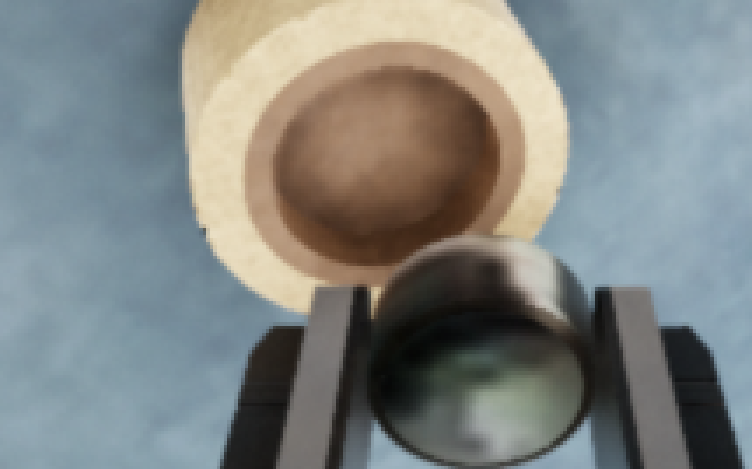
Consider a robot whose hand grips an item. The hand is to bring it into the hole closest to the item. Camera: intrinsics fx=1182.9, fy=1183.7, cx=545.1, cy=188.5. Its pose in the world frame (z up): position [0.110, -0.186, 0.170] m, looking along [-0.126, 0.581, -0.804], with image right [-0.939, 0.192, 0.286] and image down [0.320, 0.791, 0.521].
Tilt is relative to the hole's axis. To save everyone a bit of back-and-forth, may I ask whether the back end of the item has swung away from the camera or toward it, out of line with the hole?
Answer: Toward
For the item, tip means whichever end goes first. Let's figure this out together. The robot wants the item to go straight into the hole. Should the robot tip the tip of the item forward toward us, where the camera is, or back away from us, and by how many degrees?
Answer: Forward toward us, 3.2 degrees.
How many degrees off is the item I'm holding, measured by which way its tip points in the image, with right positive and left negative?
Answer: 12.2°
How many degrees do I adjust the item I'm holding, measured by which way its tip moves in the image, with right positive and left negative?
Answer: -12.2°
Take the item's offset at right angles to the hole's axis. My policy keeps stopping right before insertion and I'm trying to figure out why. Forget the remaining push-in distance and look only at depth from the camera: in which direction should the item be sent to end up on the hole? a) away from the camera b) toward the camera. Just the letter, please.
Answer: b
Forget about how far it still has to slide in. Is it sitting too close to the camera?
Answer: No
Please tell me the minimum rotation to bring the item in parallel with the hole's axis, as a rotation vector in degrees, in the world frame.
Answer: [-3, -12, 0]
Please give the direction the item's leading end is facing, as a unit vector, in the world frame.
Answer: [-0.21, 0.05, -0.98]
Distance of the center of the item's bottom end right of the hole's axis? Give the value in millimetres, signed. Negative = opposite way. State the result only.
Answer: 5
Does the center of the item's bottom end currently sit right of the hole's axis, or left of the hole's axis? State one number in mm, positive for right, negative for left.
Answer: 5
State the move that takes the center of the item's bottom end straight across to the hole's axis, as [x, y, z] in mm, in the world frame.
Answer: [5.4, -18.0, 0.0]
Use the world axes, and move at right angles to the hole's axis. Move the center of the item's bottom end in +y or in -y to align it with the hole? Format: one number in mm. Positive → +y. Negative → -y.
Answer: -18
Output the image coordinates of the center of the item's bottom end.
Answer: (481, 321)
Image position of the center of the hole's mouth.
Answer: (388, 172)
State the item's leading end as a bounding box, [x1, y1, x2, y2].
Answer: [372, 231, 590, 402]
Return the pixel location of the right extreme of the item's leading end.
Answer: (588, 295)
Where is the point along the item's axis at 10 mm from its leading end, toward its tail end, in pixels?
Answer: (483, 370)
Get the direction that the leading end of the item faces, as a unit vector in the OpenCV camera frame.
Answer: [-0.07, -0.54, 0.84]
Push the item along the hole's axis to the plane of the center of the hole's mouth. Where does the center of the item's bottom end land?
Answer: (456, 257)
